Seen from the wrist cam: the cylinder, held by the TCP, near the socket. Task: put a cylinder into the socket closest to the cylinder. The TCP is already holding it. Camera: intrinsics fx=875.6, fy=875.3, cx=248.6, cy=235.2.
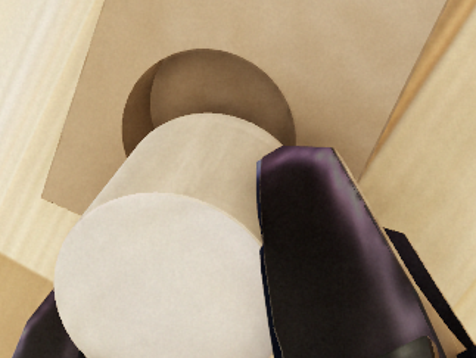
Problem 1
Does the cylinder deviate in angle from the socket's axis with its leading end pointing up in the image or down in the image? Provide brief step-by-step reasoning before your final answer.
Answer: Leading end at (214, 203)
20 mm back along its center line: (185, 264)
If it were straight, that would be at (183, 257)
The difference has a component of 6.9 px down in the image
At about 7.12 px/mm, that's 6.9 / 7.12 = 1.0 mm
Its back end leans asin(1.0 / 20) = 3° that way, so its leading end points up in the image
So: Up
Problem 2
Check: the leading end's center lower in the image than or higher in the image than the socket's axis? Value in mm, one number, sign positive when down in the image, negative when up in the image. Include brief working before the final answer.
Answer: Leading end at (214, 203), socket at (207, 137)
Gap along the axis ≈ 15.1 mm
Pushed straight in, it lands at (232, 171)
Its miss has a component of 32.3 px down in the image
Scale that way ≈ 5.86 px/mm
Offset = 32.3 / 5.86 = 5.5 mm
So: 5.5
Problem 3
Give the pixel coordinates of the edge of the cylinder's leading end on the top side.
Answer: (212, 111)
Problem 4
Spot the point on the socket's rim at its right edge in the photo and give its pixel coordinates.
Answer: (295, 141)
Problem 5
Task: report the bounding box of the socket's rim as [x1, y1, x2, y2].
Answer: [122, 48, 295, 220]
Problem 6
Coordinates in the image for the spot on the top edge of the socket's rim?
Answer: (205, 48)
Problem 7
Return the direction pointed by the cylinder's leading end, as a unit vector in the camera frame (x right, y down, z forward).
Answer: [0.15, -0.43, 0.89]
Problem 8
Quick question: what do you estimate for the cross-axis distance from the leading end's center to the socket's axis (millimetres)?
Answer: 6.9 mm
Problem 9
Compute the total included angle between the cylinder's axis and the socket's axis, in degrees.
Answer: 3 deg
